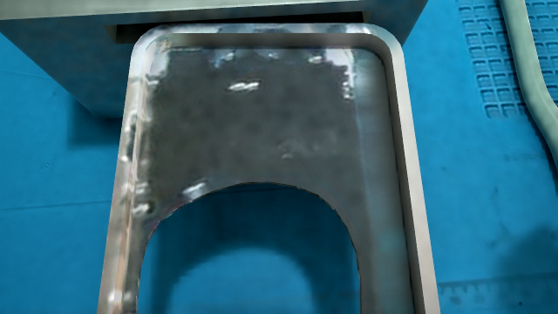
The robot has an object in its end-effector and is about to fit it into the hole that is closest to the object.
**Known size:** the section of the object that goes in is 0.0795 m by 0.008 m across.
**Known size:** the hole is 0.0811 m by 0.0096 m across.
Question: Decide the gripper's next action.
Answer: Swing the object's tail end 3.4 deg right, pivoting on its leading end. Shift the object 9 mm left. Then guide it straight in.
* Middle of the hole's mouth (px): [240, 27]
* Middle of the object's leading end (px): [268, 31]
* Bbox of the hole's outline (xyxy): [102, 10, 372, 44]
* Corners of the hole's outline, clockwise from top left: [102, 25], [372, 10], [365, 30], [115, 44]
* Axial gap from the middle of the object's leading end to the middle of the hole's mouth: 2 mm
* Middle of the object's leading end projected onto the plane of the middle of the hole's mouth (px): [267, 26]
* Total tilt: 3.8 deg
